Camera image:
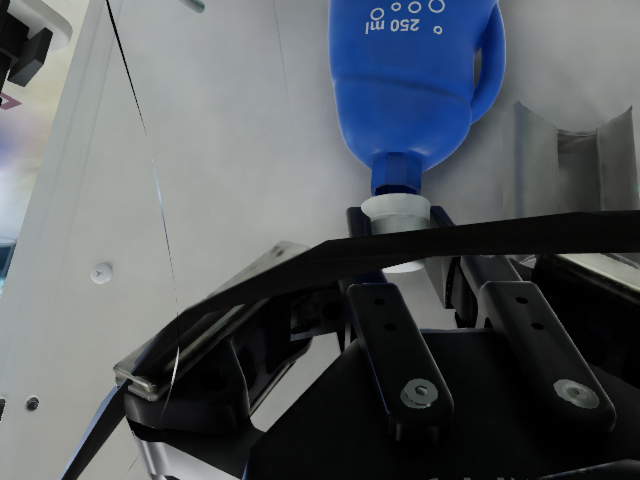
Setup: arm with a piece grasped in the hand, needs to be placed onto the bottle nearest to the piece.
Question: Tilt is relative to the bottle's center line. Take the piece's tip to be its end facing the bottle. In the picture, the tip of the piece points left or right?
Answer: left
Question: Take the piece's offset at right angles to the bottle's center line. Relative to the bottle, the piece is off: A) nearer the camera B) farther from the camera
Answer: A
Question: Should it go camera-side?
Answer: No.
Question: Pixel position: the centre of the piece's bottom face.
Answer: [395, 204]
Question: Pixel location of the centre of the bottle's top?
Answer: [395, 192]
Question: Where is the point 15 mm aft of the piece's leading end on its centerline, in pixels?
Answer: [397, 244]
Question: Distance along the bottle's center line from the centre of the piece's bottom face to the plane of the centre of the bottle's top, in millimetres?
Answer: 7 mm
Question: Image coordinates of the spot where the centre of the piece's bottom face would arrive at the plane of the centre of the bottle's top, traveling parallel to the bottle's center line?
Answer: [396, 186]
